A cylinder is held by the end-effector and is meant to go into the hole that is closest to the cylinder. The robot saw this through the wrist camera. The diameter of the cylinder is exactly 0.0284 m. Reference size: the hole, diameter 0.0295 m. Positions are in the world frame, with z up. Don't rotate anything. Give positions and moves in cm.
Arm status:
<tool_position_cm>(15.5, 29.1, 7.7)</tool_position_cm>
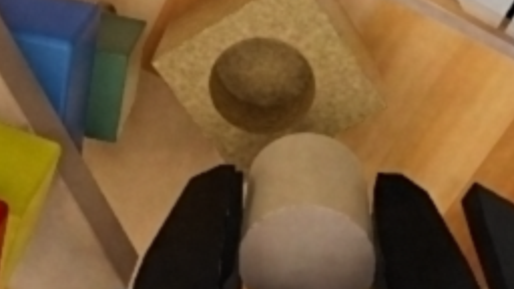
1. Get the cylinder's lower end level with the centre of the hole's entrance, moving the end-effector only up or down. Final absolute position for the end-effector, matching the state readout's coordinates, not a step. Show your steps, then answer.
Now at (15.5, 29.1, 7.7)
Move by (0.0, 0.0, -3.1)
x: 15.5 + 0.0 = 15.5
y: 29.1 + 0.0 = 29.1
z: 7.7 - 3.1 = 4.6
=> (15.5, 29.1, 4.6)
